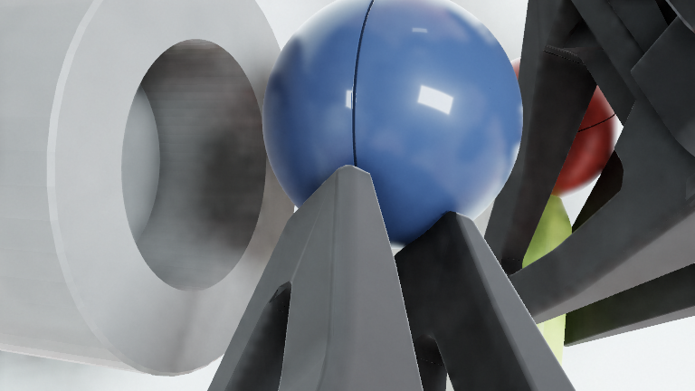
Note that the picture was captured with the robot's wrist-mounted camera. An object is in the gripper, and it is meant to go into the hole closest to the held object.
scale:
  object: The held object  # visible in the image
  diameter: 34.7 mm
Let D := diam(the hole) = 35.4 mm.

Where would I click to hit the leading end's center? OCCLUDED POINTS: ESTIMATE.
(272, 120)

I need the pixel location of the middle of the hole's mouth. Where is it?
(203, 166)

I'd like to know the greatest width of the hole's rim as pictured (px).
252 px

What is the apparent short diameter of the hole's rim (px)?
144 px

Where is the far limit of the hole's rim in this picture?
(266, 164)

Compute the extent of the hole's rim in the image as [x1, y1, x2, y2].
[121, 38, 265, 291]

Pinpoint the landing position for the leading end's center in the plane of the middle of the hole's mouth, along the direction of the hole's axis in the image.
(220, 119)

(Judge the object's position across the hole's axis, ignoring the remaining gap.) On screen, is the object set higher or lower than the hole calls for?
higher

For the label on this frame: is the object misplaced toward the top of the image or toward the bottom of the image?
Top

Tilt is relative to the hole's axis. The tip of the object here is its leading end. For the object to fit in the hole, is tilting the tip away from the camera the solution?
Yes

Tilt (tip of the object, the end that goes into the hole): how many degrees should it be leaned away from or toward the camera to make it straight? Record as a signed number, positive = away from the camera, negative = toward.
7°

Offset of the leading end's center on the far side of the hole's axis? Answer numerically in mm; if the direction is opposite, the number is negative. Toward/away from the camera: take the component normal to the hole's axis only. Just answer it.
4.1

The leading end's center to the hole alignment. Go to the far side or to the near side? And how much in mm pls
near side, 4.1 mm

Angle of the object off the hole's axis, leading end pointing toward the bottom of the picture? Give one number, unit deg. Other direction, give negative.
1

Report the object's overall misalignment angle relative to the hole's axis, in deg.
7°
